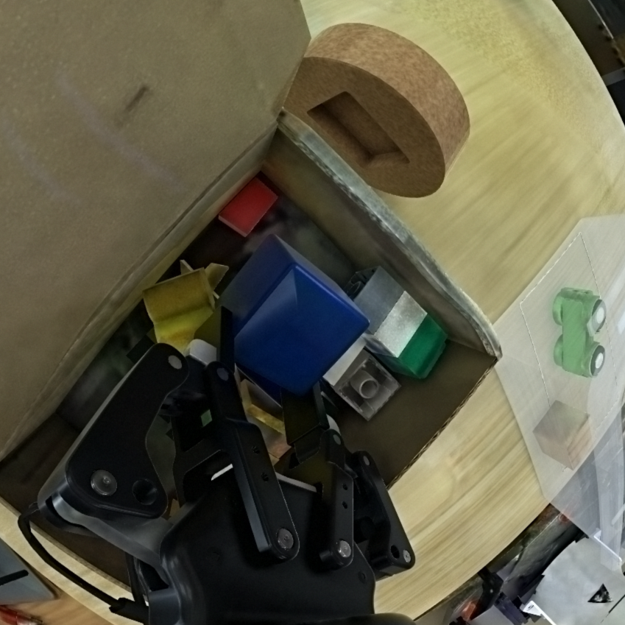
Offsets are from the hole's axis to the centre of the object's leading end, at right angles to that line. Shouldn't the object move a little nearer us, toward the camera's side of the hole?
No
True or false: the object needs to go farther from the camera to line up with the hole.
True
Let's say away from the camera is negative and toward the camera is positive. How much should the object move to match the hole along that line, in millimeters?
-11.8 mm
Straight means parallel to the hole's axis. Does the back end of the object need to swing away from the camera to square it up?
No
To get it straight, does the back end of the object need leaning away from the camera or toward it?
Toward the camera
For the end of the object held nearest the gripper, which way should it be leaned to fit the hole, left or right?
right
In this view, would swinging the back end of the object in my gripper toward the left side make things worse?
Yes
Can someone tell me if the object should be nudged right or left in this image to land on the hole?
It should be nudged left.
